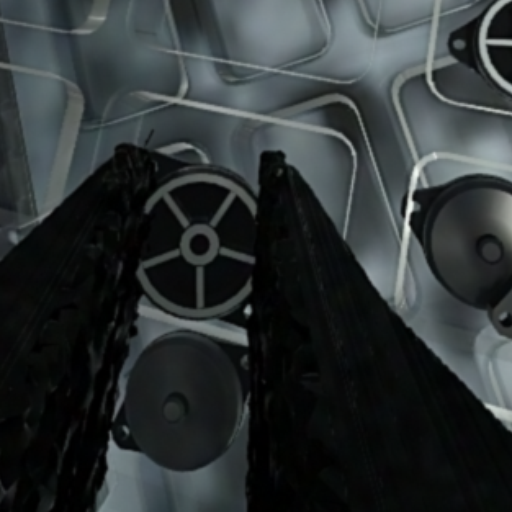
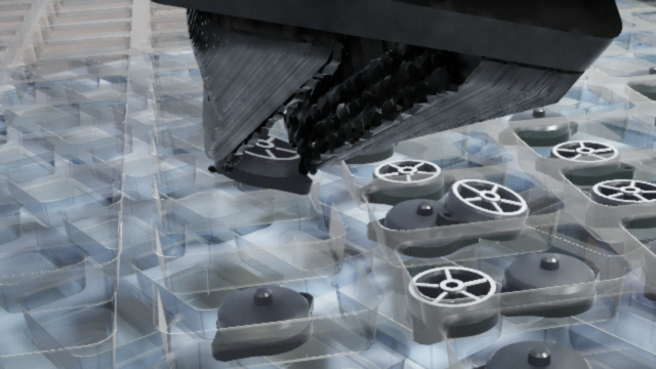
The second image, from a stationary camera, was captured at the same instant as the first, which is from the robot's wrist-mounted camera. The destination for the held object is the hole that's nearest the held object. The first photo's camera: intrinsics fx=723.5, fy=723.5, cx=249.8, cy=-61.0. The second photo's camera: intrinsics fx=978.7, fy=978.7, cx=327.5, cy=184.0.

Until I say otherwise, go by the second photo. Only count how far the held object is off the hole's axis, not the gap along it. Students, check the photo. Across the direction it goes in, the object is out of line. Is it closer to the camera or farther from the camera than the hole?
Closer
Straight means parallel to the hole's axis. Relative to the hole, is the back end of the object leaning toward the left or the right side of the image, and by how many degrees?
Toward the right side, 16 degrees
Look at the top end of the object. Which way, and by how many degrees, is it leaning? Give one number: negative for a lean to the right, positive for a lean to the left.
-16°
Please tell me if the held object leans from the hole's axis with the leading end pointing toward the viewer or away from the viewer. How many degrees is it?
1 deg toward
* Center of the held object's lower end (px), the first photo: [200, 235]
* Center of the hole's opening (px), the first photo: [215, 192]
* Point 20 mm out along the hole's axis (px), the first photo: [175, 200]
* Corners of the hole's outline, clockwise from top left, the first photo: [114, 83], [362, 133], [334, 318], [75, 248]
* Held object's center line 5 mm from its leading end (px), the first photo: [199, 242]
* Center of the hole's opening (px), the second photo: [248, 222]
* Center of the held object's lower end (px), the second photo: [256, 172]
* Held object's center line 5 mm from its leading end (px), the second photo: [261, 150]
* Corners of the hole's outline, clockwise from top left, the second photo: [153, 210], [329, 192], [350, 235], [154, 257]
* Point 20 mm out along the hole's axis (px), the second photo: [241, 138]
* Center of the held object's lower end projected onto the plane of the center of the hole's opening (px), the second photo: [261, 229]
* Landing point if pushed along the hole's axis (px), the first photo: [225, 225]
